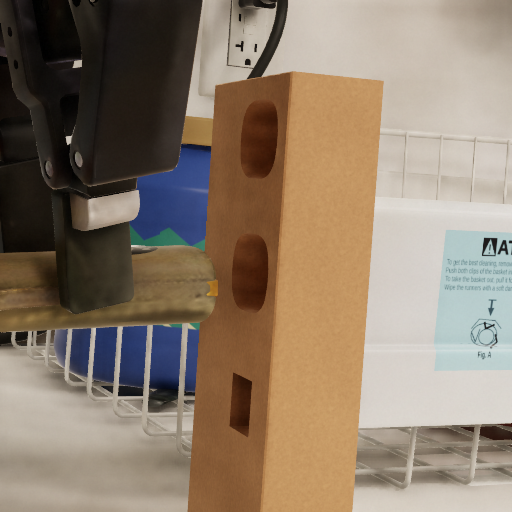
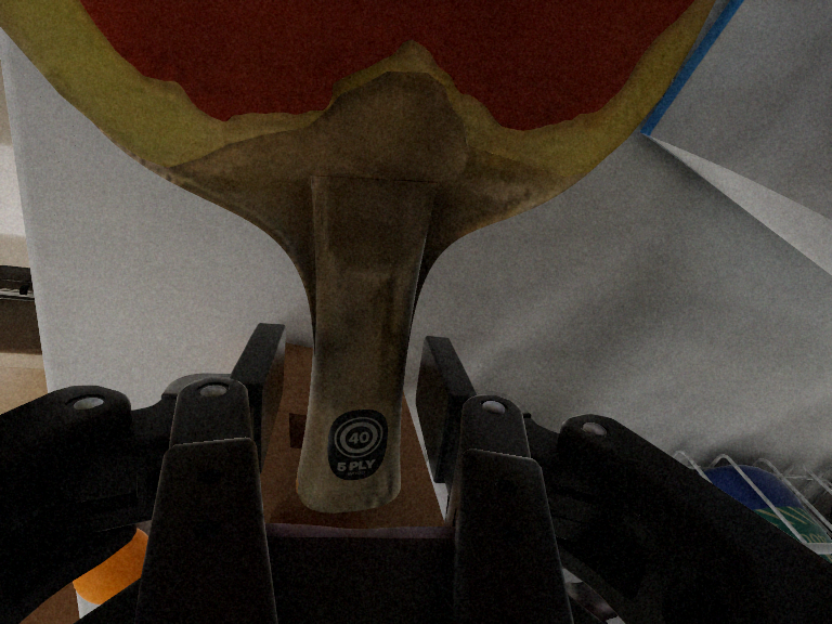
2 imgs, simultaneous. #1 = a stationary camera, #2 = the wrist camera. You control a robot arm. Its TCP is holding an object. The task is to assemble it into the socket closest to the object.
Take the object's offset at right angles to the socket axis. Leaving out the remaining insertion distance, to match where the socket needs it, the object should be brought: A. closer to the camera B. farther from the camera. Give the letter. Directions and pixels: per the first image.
A
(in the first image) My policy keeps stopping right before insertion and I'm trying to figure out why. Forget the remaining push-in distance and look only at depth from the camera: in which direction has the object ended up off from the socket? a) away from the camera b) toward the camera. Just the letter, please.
a
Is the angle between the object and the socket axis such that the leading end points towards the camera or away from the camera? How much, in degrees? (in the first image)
15 deg away
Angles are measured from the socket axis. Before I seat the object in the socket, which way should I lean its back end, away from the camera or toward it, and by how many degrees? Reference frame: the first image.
Away from the camera, by 15 degrees.
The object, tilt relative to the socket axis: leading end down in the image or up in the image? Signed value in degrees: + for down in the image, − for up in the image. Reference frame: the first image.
-4
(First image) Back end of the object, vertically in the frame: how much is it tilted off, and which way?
4°, down
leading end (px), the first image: [190, 283]
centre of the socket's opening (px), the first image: [249, 272]
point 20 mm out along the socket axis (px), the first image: [193, 270]
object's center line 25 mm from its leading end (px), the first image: [126, 286]
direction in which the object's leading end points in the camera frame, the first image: [0.81, -0.03, 0.59]
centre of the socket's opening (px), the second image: [321, 532]
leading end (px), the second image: [348, 482]
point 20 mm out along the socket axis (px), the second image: [341, 493]
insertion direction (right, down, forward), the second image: [-0.40, 0.81, 0.42]
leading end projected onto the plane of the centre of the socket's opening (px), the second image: [328, 520]
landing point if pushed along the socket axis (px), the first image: [245, 285]
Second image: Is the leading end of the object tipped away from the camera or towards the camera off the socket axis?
away
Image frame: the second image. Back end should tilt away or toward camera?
away
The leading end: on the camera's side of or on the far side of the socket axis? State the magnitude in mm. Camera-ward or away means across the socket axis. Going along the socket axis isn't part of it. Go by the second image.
6 mm to the far side
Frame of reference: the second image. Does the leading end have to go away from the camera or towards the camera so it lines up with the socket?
towards
